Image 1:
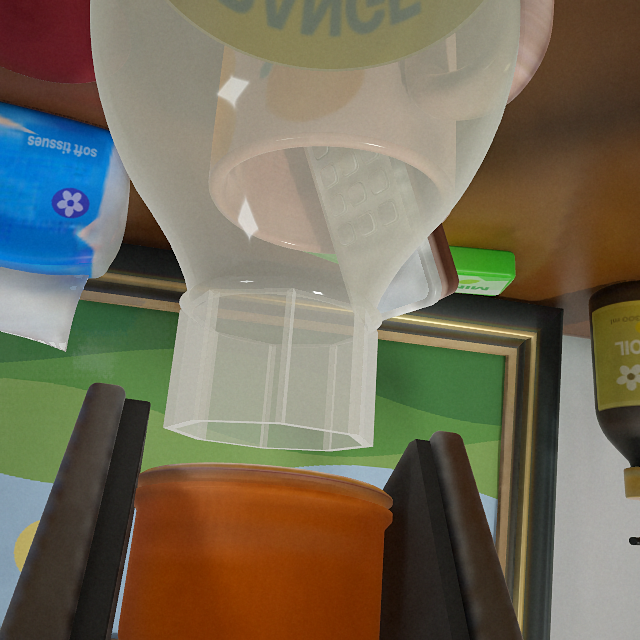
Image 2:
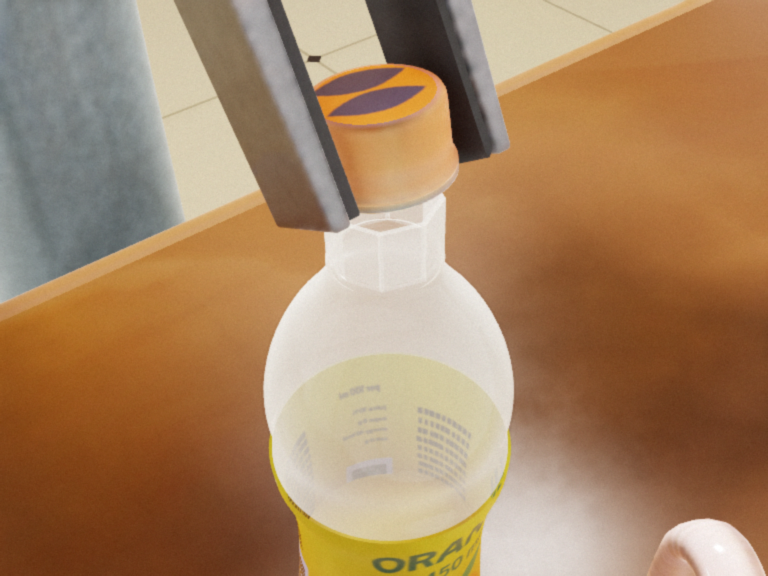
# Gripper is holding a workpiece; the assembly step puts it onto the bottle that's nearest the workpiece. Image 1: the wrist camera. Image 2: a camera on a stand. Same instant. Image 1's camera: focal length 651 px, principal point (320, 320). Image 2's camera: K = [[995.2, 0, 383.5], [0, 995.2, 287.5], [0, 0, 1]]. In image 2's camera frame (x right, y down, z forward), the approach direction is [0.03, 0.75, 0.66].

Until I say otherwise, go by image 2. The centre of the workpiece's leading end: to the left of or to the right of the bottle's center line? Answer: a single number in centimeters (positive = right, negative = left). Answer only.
0.04
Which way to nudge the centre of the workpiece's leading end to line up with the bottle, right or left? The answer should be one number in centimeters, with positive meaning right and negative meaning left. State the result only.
-0.04
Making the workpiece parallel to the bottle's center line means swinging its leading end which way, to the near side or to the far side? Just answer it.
Far side
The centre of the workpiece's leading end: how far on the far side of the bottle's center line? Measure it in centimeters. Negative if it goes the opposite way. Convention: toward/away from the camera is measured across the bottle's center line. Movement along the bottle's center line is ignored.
-0.04
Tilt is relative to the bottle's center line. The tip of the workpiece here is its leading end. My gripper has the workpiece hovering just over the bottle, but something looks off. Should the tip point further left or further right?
Further left.
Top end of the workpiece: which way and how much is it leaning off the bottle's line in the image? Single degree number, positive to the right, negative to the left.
-4°
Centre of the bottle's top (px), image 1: (270, 438)
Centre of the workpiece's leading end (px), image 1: (264, 489)
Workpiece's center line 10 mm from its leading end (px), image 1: (256, 569)
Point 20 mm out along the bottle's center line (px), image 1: (255, 597)
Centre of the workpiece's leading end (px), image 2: (383, 173)
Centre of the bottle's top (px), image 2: (383, 196)
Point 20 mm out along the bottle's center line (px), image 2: (380, 121)
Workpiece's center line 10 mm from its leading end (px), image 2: (378, 134)
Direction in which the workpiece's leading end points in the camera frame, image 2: [0.11, 0.79, 0.61]
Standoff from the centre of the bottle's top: 0.67 cm
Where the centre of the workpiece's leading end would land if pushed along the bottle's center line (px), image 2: (384, 197)
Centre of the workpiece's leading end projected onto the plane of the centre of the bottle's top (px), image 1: (269, 438)
